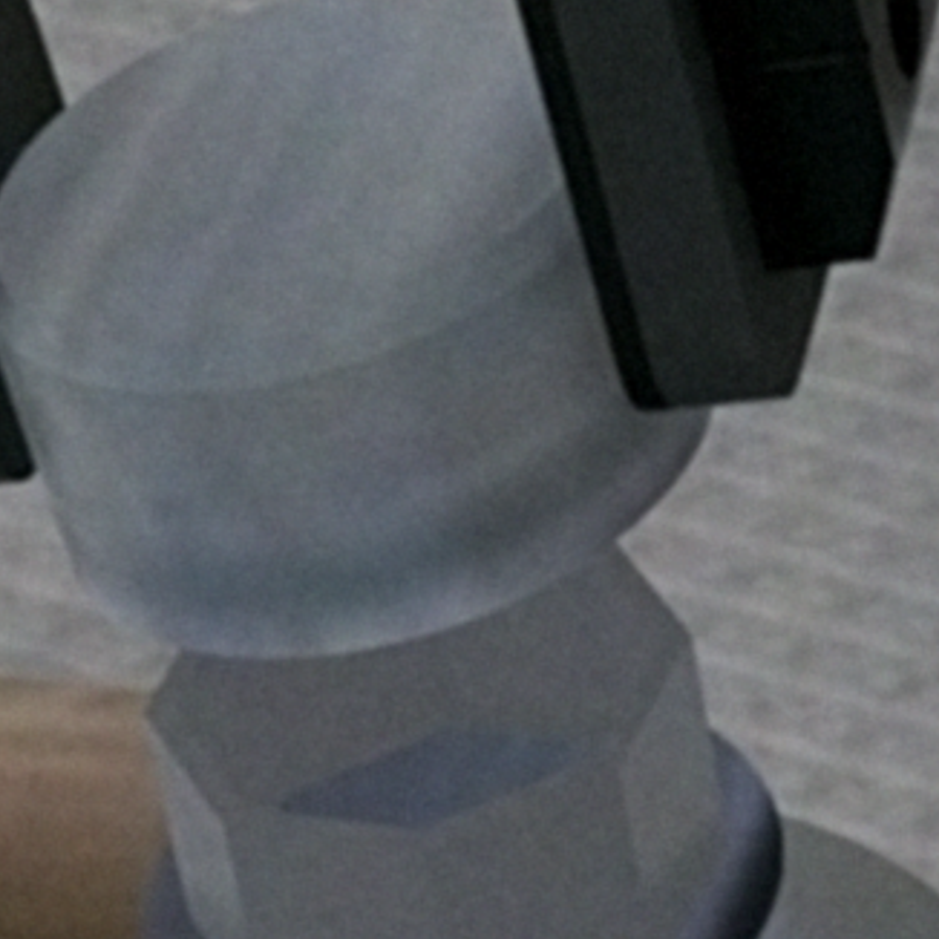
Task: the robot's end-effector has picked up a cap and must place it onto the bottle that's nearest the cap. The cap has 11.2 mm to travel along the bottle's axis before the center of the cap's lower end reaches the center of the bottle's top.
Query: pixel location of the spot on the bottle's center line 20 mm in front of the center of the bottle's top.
[348, 338]

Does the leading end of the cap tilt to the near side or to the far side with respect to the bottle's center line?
Near side

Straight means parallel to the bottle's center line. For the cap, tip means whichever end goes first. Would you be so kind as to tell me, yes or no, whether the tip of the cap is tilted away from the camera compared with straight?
No

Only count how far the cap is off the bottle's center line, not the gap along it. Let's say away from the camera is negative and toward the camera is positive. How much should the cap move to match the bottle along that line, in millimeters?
+2 mm

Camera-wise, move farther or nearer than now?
Nearer

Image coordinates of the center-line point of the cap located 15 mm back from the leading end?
[303, 188]

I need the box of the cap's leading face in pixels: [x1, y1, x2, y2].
[67, 258, 715, 658]

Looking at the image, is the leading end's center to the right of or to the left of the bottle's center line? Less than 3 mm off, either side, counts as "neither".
neither

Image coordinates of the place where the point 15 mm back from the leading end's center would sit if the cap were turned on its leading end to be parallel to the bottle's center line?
[336, 196]

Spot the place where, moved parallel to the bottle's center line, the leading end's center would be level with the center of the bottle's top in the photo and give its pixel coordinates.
[425, 638]

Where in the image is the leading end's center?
[388, 453]
